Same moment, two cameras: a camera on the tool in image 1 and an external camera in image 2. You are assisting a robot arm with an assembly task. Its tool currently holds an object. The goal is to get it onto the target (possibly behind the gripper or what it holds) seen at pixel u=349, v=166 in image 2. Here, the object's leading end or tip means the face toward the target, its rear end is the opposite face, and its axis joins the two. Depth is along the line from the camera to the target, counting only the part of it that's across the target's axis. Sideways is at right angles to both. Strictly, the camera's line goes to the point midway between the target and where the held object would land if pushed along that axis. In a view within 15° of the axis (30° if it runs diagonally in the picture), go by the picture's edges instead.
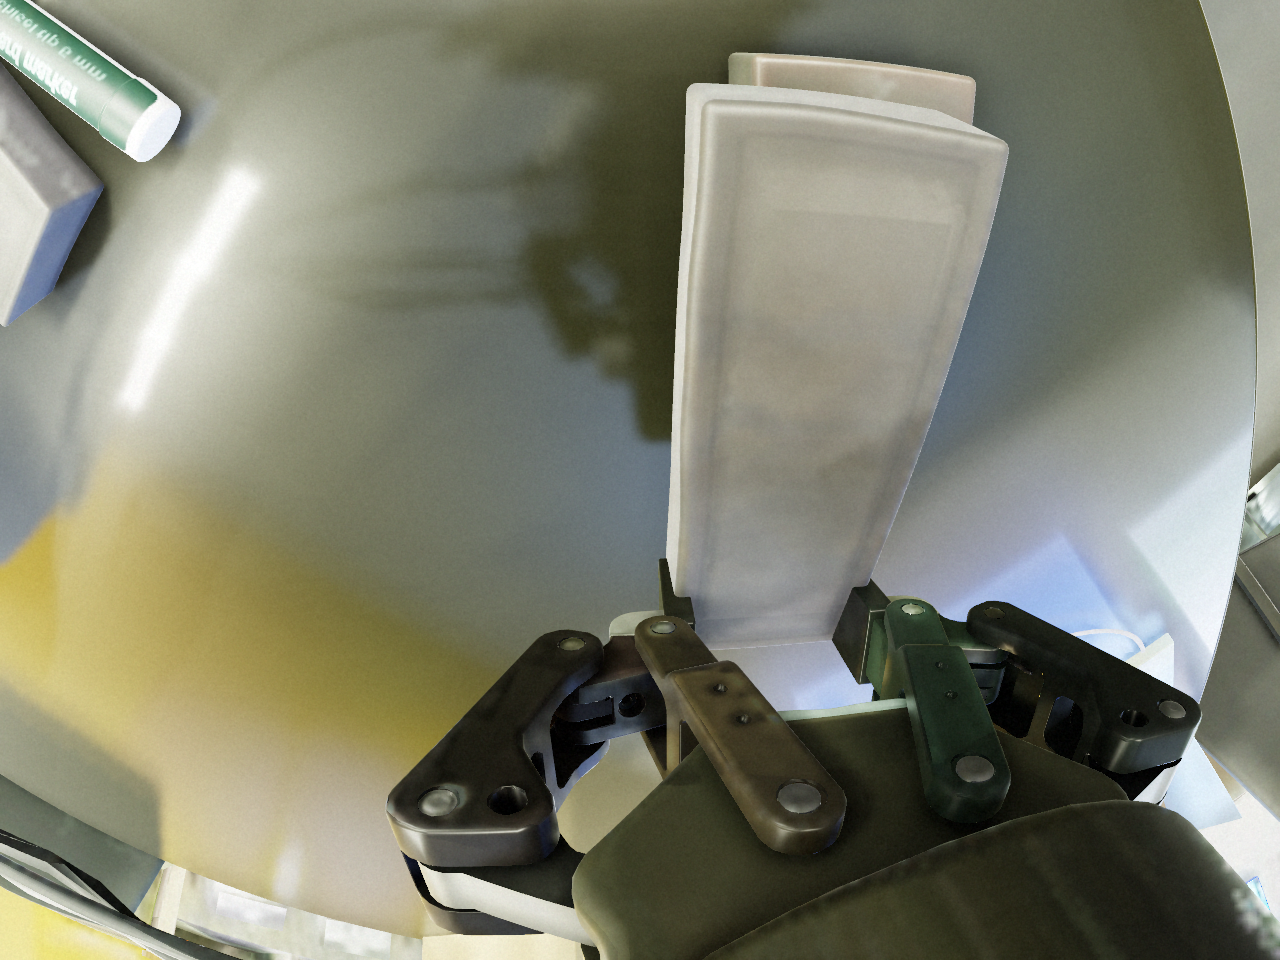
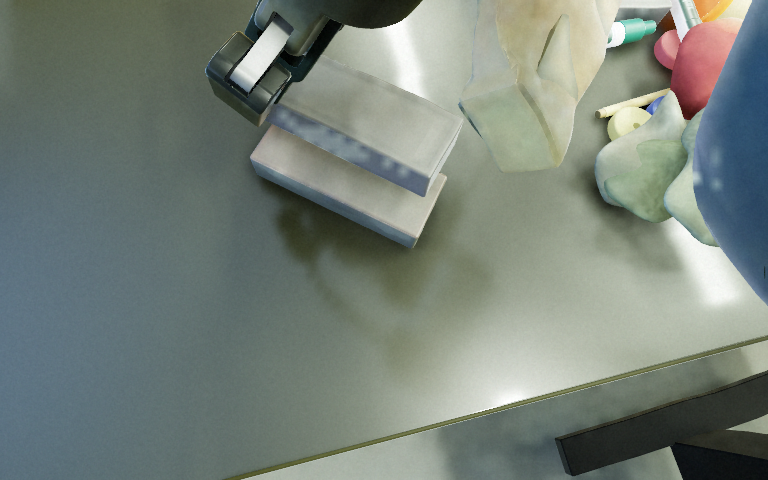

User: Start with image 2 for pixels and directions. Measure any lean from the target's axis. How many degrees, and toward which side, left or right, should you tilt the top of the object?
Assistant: 2 degrees, right

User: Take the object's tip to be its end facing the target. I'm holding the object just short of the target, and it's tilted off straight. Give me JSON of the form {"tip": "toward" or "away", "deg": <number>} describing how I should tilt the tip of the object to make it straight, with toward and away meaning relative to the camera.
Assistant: {"tip": "away", "deg": 4}

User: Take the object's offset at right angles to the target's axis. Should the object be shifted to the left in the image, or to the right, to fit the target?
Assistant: It should be shifted to the left.

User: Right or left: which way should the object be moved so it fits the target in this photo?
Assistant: left

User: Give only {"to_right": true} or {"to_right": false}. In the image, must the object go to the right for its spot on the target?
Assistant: {"to_right": false}

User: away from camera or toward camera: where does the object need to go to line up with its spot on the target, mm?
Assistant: toward camera, 22.5 mm

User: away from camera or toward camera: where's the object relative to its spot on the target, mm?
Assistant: away from camera, 22.5 mm

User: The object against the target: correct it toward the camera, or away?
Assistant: toward the camera

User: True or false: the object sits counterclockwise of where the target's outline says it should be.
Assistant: False.
